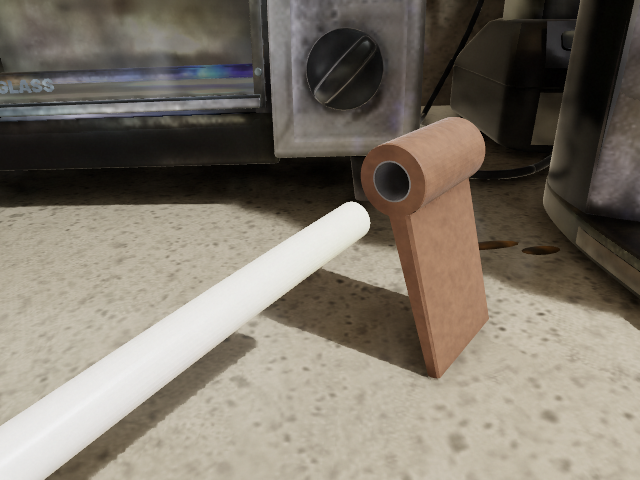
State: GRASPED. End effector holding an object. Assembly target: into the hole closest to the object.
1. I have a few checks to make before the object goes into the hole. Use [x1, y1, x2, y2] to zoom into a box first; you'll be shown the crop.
[290, 130, 450, 290]
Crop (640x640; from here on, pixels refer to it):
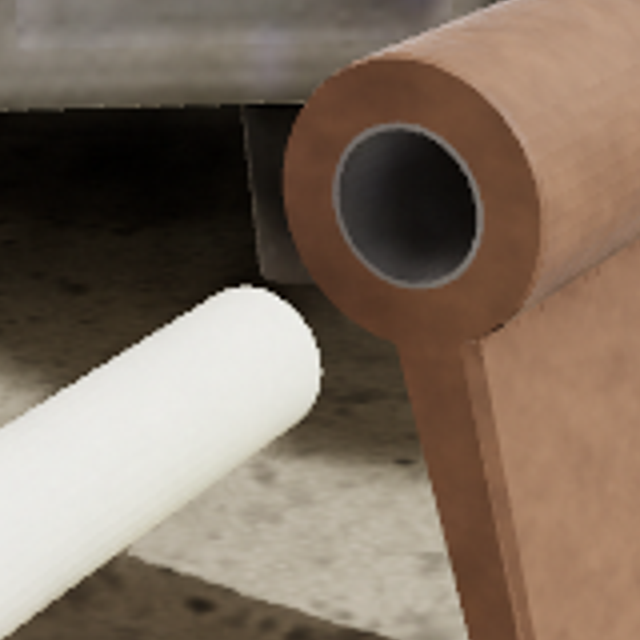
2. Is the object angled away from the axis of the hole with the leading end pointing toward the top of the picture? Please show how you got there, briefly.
Leading end at [273, 346]
20 mm back along its center line: [82, 472]
If it were straight, that would be at [83, 453]
The difference has a component of 16.4 px toward the bottom of the picture
At about 16.35 px/mm, that's 16.4 / 16.35 = 1.0 mm
Its back end leans asin(1.0 / 20) = 3° that way, so its leading end points toward the top of the picture
Answer: Yes
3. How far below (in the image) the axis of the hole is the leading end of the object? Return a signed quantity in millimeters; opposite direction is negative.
+4.1
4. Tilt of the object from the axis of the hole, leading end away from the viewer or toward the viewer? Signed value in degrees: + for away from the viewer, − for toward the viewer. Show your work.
If it were straight, the object would be seen about 41° from end-on
It's seen about 44° from end-on
Its back end leans 44 - 41 = 3° away from the viewer, so its leading end points toward the viewer
Answer: -3
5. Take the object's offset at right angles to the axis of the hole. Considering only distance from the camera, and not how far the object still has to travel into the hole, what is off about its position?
It is too far from the camera
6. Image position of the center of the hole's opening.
[406, 207]
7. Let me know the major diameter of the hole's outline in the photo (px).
160 px
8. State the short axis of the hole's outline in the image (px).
131 px
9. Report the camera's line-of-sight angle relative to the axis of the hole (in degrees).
36 degrees
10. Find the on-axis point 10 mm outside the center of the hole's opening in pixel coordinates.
[327, 247]
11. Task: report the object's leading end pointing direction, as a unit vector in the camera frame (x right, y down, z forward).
[0.64, -0.42, 0.65]
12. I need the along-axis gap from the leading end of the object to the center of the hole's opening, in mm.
13.9 mm
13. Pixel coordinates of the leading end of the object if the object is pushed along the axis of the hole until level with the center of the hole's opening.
[382, 285]
